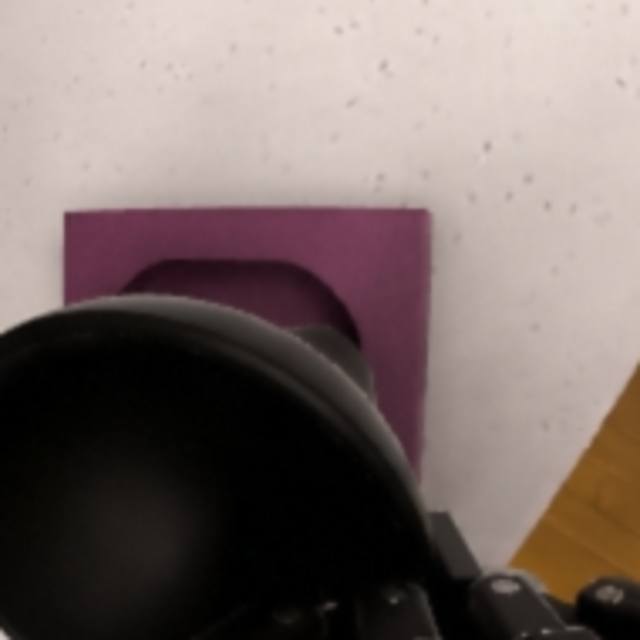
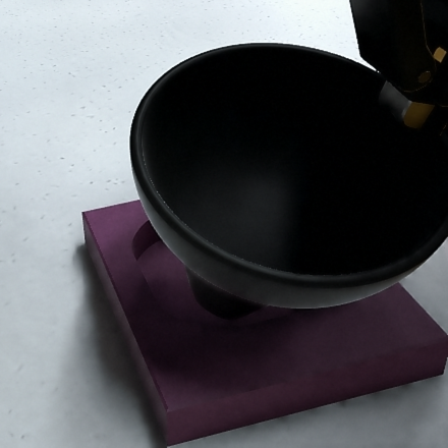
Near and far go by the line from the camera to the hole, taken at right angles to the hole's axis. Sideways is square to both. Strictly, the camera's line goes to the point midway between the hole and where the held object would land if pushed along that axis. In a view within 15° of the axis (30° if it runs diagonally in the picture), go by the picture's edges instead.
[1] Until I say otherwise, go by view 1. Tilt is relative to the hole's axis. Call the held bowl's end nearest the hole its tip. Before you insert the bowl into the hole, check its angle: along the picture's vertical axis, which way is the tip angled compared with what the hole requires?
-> Up

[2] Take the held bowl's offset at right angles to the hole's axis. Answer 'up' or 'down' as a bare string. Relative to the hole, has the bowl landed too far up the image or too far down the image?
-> down

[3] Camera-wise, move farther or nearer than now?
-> Farther
